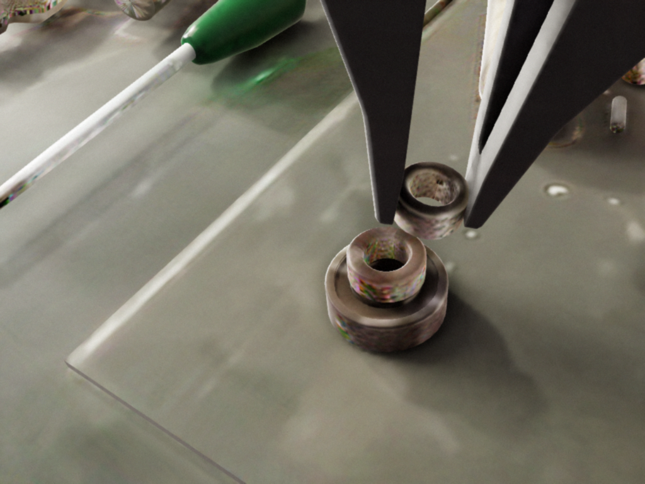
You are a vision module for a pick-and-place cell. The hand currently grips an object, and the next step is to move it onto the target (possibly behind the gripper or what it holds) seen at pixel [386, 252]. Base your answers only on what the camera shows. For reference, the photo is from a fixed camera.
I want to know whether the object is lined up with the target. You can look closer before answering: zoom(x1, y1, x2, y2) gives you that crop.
zoom(310, 120, 550, 360)
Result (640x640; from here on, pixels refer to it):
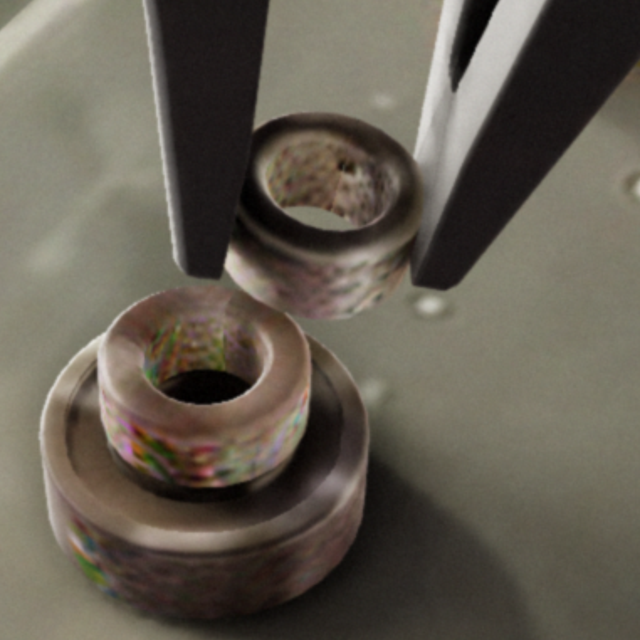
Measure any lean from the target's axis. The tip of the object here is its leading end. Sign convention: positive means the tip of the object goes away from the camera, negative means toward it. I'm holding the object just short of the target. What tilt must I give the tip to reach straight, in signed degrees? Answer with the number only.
-5
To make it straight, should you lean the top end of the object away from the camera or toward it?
away
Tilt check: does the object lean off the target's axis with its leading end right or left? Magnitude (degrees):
8° left
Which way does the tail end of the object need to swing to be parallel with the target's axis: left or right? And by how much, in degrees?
8° left
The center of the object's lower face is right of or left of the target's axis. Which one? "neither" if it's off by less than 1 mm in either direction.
right
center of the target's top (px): (203, 353)
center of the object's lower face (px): (310, 250)
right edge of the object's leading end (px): (407, 260)
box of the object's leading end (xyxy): [215, 179, 406, 326]
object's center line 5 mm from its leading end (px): (320, 210)
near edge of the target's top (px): (199, 435)
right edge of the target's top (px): (311, 354)
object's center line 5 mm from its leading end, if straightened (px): (312, 205)
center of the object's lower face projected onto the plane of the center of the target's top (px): (306, 355)
